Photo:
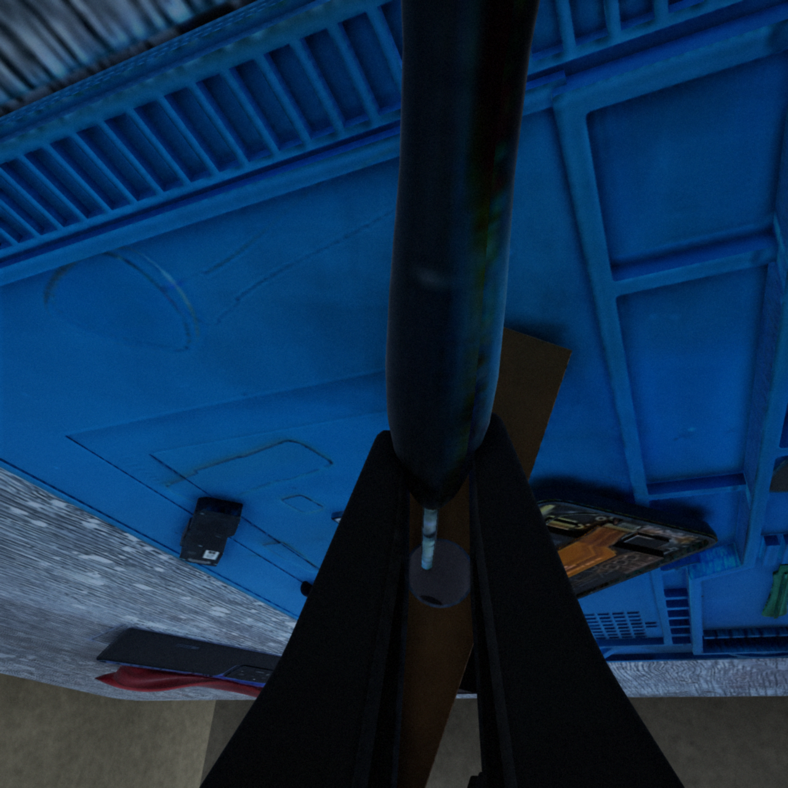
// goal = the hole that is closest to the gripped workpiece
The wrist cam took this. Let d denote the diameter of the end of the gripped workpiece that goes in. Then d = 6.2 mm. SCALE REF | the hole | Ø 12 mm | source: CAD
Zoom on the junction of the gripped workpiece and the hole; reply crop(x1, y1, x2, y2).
crop(340, 450, 520, 630)
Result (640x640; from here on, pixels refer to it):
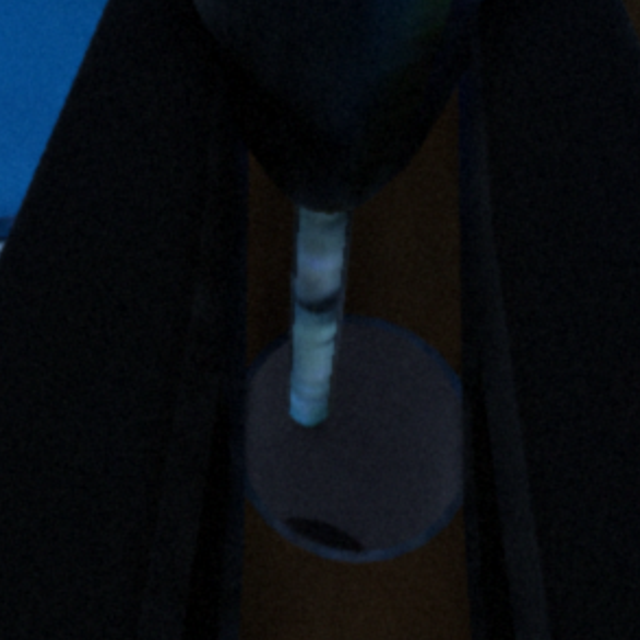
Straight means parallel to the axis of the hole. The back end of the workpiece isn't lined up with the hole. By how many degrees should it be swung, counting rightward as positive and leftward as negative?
+2.8°
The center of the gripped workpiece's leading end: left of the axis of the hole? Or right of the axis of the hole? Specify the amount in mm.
Left, 2 mm
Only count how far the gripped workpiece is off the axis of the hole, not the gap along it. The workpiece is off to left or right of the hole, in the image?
Left
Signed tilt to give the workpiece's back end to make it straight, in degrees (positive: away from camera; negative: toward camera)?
+1.9°
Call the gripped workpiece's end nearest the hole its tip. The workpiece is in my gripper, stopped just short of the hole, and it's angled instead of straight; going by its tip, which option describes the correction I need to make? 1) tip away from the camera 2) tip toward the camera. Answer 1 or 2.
2
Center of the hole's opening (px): (353, 434)
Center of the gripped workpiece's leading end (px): (308, 419)
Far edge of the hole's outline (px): (381, 328)
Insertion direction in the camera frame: [-0.04, 0.56, 0.83]
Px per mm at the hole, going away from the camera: 18.6
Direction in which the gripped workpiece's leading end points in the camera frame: [0.02, 0.54, 0.84]
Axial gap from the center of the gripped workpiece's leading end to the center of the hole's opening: 1 mm
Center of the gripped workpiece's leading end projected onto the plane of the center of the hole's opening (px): (306, 425)
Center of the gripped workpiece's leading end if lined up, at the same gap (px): (355, 428)
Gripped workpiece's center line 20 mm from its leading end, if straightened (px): (343, 275)
